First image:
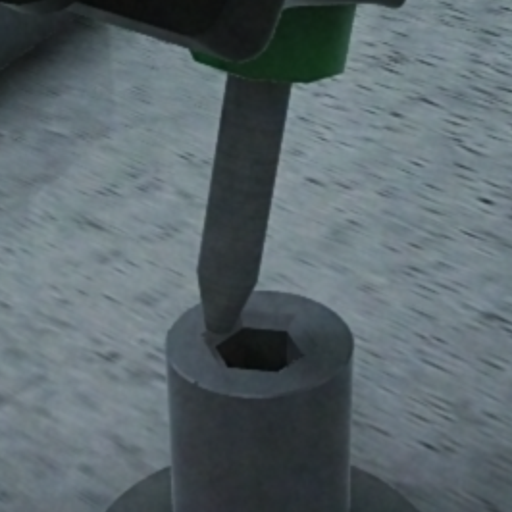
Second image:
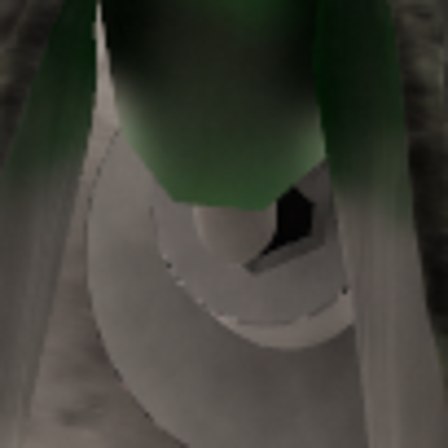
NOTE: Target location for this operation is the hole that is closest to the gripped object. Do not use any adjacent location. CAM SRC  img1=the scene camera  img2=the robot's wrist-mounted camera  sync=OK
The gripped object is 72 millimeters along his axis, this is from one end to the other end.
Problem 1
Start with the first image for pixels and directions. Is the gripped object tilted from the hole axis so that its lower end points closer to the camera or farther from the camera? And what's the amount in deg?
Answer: Closer, 9°

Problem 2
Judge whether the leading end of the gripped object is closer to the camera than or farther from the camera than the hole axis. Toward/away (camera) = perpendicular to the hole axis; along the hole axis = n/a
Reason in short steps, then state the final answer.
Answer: Lower end at (218, 330), hole at (258, 340)
Gap along the axis ≈ 3.5 mm
Pushed straight in, it lands at (218, 355)
Its miss has a component of 13.9 px closer to the camera
Scale that way ≈ 4.91 px/mm
Offset = 13.9 / 4.91 = 2.8 mm
So: Closer

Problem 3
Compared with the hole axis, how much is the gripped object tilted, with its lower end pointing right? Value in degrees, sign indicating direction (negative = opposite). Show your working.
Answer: Lower end at (218, 330)
30 mm back along its center line: (259, 77)
If it were straight, that would be at (211, 91)
The difference has a component of 48.8 px right
At about 9.56 px/mm, that's 48.8 / 9.56 = 5.1 mm
Its top leans asin(5.1 / 30) = 10° that way, so its lower end points left
So: -10

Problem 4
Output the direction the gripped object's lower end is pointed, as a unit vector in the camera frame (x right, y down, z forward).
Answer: [-0.11, 0.89, 0.44]

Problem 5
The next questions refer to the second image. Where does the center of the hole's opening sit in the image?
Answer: (266, 195)

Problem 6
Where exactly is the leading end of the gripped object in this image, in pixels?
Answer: (237, 248)

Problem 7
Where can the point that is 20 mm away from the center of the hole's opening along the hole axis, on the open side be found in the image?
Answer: (250, 161)

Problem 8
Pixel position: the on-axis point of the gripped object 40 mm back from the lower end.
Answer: (228, 55)

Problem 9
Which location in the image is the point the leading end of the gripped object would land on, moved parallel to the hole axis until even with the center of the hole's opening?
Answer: (240, 252)

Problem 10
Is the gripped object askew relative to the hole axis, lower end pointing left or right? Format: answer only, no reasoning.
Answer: Left

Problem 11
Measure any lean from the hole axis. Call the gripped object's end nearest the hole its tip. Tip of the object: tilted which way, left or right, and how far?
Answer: 4° to the left
